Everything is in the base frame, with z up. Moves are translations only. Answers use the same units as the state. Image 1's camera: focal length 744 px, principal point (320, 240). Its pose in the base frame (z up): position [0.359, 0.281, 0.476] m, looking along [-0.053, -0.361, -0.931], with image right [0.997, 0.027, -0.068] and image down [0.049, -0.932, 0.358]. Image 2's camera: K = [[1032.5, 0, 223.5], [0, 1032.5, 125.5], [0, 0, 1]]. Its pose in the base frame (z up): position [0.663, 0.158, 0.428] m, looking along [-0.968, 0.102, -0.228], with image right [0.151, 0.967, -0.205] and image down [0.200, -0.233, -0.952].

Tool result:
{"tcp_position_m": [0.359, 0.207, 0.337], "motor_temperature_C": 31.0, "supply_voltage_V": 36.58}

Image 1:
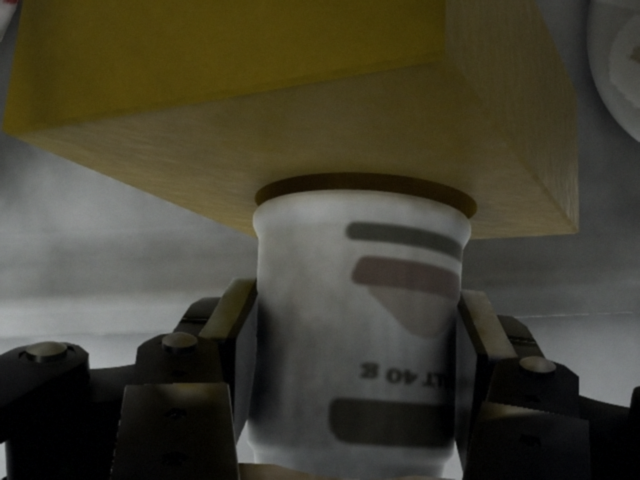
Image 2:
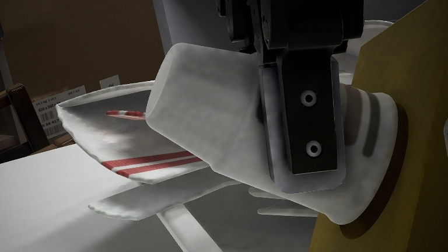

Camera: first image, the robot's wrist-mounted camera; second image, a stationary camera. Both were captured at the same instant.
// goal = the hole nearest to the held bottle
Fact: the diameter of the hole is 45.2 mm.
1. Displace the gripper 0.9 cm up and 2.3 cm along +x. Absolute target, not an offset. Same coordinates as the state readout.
[0.382, 0.207, 0.346]
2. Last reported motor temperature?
31.0 C
